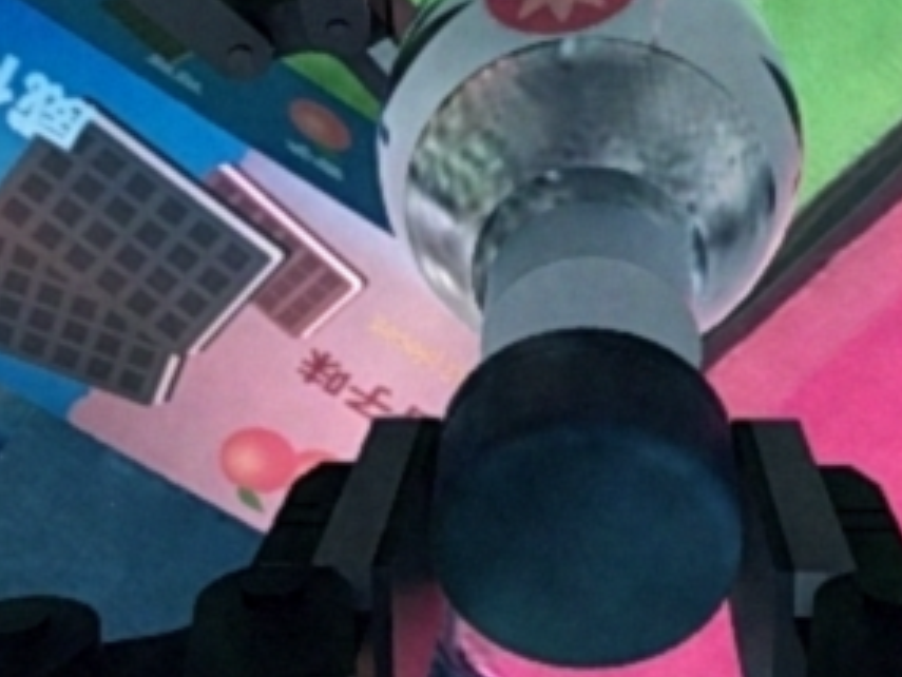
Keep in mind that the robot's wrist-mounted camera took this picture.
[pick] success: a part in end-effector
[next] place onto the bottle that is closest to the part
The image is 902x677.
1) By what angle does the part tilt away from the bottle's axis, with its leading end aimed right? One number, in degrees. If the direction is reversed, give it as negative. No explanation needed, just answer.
0.6
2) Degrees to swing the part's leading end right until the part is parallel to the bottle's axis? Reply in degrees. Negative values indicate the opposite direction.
-0.6
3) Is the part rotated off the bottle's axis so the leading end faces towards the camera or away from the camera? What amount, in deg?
towards, 0.4°
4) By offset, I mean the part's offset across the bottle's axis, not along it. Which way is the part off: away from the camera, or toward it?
toward
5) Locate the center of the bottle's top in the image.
[590, 354]
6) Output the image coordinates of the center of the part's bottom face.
[586, 451]
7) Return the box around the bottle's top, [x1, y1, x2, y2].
[481, 257, 701, 446]
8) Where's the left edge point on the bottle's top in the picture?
[479, 355]
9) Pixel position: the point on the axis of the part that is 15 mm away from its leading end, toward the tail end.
[584, 540]
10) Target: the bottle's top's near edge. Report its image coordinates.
[589, 256]
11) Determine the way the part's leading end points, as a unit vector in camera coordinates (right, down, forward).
[0.05, -0.44, 0.90]
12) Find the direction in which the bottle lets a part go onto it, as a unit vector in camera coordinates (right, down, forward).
[0.04, -0.43, 0.90]
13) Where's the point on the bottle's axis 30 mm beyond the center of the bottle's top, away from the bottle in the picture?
[591, 507]
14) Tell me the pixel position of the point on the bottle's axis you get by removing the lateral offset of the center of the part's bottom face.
[591, 464]
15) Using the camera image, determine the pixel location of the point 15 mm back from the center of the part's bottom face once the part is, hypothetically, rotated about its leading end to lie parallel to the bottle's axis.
[586, 540]
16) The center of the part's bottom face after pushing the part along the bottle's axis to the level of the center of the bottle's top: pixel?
[585, 343]
